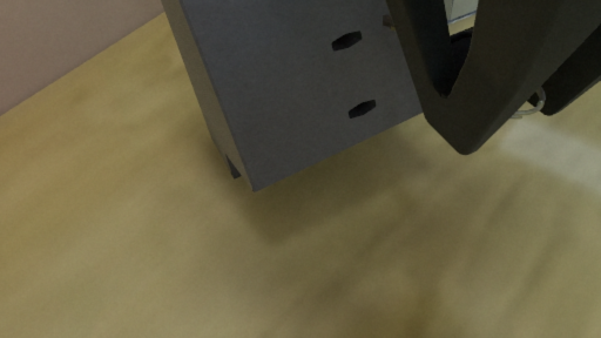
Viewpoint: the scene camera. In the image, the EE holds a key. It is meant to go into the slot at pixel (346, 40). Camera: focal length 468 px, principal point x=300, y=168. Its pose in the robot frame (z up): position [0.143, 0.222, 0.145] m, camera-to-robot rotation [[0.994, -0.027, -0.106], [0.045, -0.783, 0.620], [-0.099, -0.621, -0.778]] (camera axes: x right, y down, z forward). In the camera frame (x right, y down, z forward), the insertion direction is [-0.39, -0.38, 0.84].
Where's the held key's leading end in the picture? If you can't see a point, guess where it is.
x=383, y=17

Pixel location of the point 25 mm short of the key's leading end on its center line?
x=443, y=48

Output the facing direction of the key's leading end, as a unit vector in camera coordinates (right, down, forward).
[-0.45, -0.53, 0.72]

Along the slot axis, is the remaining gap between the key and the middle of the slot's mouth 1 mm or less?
no

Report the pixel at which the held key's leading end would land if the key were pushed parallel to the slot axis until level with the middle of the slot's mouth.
x=370, y=14

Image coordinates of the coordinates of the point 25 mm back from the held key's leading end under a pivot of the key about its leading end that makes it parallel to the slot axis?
x=441, y=28

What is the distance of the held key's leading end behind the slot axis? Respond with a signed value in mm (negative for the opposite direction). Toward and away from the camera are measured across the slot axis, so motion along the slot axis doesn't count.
5.5

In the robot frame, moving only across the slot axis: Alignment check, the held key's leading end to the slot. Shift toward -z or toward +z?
-z

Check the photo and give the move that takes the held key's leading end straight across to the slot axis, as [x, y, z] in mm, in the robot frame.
[-7.1, -6.2, -4.2]

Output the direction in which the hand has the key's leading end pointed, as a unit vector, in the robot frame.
[-0.51, 0.84, -0.18]

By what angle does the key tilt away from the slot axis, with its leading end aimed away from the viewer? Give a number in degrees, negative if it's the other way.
-7

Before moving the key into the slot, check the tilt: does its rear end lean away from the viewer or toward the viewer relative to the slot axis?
away
